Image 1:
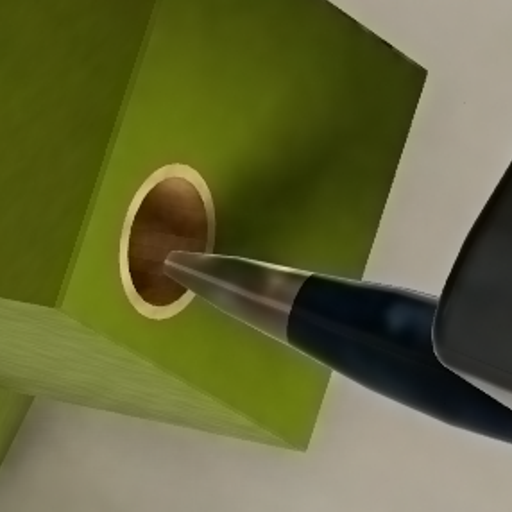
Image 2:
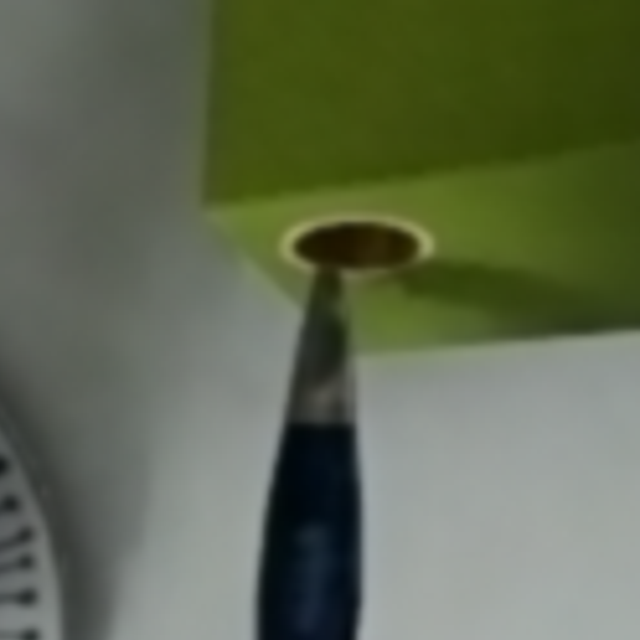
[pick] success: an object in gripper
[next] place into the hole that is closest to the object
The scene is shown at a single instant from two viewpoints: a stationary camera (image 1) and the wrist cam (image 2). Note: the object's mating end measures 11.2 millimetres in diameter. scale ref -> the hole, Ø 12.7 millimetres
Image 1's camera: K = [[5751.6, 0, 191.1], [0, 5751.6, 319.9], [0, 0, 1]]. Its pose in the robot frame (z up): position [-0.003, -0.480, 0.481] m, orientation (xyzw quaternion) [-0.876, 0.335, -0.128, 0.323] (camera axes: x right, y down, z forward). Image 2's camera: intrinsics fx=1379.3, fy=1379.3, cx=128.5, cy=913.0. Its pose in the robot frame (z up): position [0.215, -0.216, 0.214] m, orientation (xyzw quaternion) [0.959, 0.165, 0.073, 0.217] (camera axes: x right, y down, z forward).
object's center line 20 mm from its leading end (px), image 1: [351, 326]
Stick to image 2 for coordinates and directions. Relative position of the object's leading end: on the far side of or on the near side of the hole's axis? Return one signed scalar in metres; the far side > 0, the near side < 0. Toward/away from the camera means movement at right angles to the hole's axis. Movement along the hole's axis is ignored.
-0.0004
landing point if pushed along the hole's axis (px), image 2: [331, 245]
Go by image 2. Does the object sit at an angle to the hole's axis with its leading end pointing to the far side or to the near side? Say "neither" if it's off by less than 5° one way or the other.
near side
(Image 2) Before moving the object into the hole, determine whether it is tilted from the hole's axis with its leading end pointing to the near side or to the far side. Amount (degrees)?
near side, 15°
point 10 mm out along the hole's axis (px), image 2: [349, 350]
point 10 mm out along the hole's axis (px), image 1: [250, 257]
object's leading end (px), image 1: [169, 262]
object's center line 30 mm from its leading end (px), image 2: [310, 570]
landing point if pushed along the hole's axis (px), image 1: [154, 259]
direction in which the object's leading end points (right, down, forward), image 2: [0.02, -0.93, -0.35]
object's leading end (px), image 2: [329, 265]
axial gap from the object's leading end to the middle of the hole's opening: 0.0018 m
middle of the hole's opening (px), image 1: [167, 241]
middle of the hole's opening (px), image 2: [356, 247]
